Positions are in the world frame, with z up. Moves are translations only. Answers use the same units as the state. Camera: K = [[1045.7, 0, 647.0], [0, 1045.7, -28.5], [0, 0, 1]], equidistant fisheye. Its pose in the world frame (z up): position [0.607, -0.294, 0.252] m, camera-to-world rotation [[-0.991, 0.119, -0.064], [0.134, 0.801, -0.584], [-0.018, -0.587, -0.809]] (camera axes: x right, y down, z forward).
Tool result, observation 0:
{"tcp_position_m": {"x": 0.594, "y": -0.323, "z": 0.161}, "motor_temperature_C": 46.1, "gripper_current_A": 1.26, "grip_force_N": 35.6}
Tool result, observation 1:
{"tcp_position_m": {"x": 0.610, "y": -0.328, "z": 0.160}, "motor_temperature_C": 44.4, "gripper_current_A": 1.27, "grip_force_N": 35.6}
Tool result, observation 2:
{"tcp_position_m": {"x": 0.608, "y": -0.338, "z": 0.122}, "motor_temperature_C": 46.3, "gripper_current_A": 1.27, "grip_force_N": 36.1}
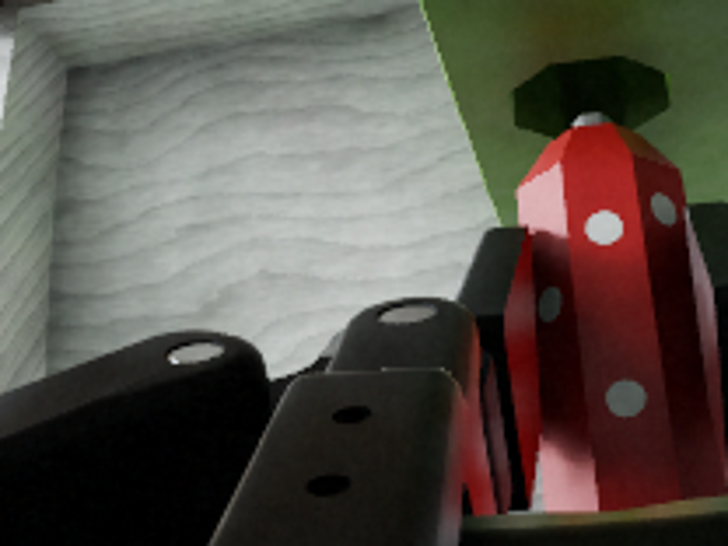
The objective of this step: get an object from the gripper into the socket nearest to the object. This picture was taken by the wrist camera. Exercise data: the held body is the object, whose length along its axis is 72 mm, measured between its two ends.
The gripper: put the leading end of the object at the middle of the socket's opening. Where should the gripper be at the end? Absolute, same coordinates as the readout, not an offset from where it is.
{"x": 0.608, "y": -0.339, "z": 0.125}
